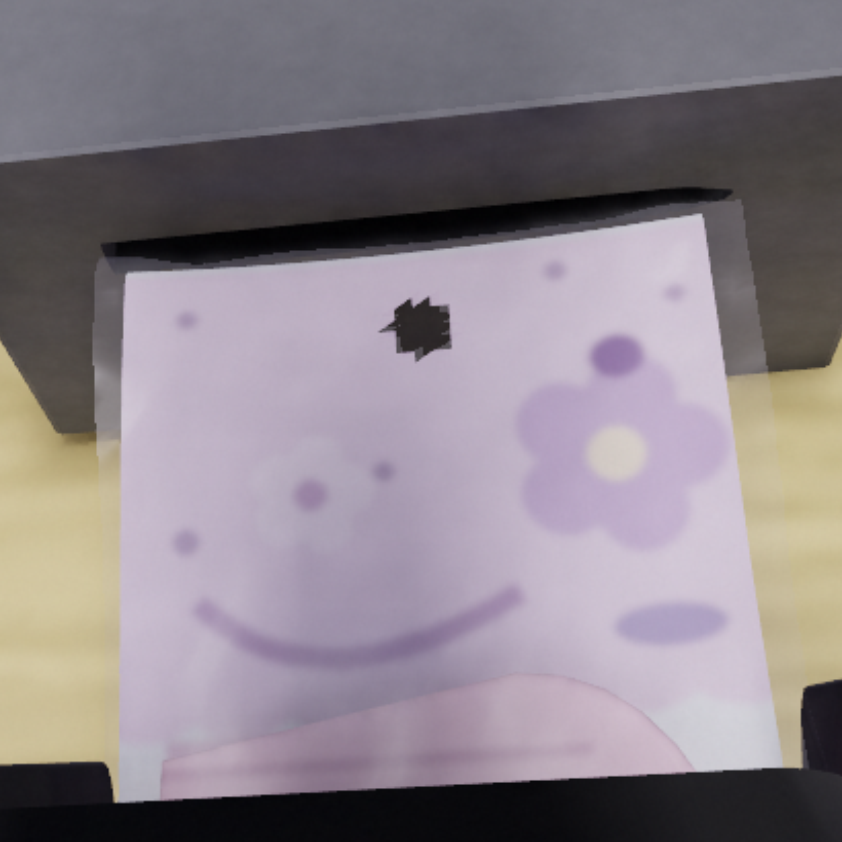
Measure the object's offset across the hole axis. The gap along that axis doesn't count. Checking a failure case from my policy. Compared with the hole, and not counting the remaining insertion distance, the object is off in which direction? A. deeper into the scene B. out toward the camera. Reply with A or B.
B
